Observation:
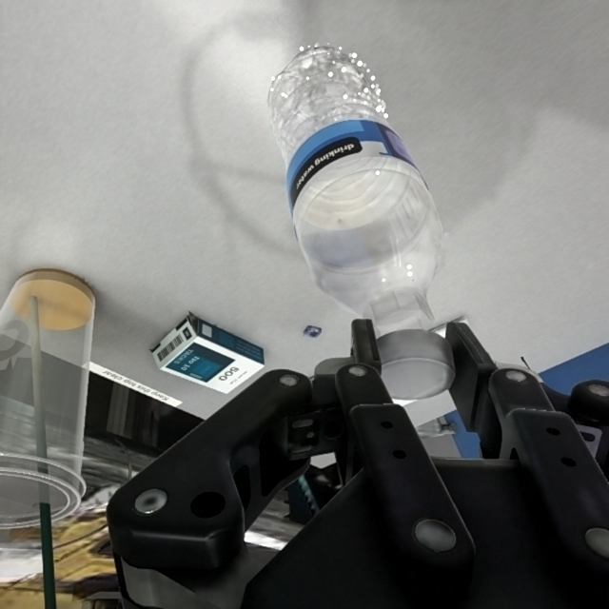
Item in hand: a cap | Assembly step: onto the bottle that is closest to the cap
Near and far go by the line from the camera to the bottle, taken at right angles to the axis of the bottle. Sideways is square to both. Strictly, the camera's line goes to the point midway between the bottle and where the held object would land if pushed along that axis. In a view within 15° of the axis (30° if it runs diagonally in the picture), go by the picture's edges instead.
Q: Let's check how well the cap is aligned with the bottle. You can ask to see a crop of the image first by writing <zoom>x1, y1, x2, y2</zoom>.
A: <zoom>320, 270, 450, 400</zoom>
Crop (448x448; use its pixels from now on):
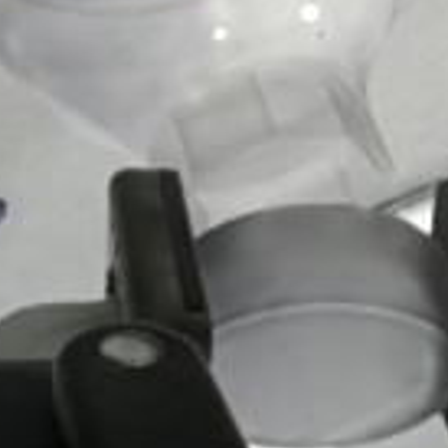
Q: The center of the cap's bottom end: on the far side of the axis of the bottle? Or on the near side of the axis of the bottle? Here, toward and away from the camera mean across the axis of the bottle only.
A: Far side
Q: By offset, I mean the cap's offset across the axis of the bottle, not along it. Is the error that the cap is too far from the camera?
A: Yes
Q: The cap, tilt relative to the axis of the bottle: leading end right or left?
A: Right
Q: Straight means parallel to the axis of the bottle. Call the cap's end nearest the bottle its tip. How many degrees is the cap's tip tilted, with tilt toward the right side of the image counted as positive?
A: 11°
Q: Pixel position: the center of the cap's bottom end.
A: [304, 282]
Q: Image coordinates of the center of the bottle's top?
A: [282, 201]
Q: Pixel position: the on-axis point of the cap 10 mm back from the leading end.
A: [313, 367]
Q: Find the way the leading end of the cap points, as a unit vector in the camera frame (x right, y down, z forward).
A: [0.05, -0.78, 0.62]
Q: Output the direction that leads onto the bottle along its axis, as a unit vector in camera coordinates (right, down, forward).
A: [-0.14, -0.74, 0.66]
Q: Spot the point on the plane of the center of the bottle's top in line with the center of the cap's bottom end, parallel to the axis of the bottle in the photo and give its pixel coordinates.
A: [282, 219]
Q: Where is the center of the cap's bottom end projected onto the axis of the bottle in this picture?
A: [304, 264]
